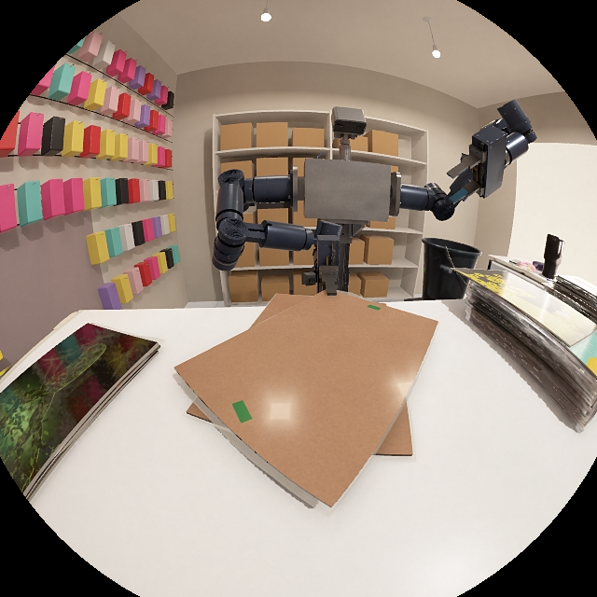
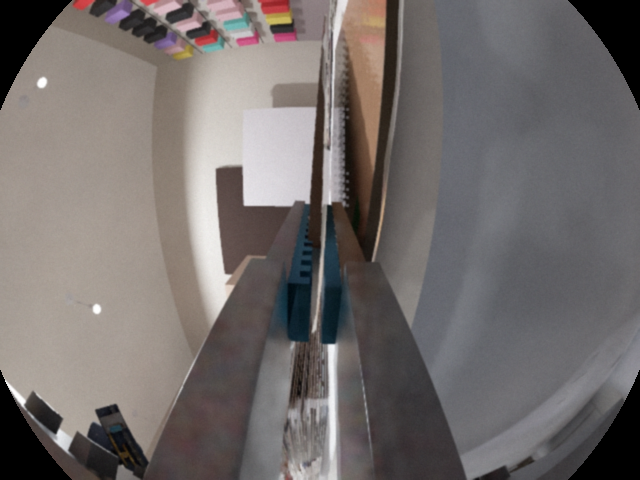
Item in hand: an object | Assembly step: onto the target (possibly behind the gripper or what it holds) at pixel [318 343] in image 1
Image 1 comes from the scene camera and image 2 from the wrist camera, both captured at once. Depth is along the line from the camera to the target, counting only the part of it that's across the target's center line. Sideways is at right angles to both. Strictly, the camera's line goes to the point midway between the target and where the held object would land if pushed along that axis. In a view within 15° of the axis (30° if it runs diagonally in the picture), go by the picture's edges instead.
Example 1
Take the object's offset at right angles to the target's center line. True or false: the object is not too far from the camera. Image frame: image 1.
True
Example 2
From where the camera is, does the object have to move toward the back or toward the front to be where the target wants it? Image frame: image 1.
back
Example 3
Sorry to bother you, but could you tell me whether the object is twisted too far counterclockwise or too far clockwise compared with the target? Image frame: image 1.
Clockwise
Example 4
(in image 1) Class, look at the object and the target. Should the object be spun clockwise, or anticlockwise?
anticlockwise
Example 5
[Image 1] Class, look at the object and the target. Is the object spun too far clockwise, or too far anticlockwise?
clockwise
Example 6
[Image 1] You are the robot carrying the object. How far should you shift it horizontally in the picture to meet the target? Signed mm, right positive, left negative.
-16 mm
